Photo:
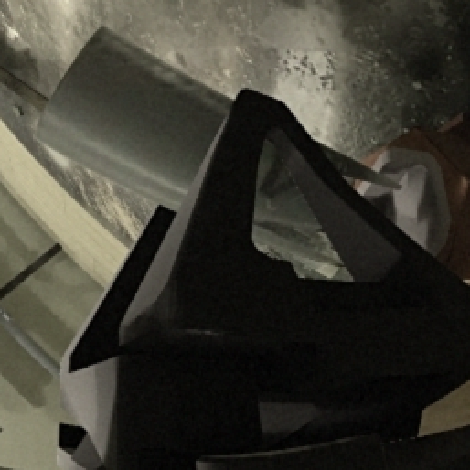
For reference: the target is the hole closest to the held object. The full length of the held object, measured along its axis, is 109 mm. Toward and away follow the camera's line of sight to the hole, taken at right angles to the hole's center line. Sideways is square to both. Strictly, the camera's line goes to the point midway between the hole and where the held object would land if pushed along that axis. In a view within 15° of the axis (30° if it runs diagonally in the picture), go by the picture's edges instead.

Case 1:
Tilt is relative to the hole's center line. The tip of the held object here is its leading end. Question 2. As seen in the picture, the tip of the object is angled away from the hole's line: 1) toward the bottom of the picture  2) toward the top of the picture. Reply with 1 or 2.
1
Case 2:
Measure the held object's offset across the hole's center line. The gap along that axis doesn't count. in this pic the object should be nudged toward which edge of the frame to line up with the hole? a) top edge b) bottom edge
a
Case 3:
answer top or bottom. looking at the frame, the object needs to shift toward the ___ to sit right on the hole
top
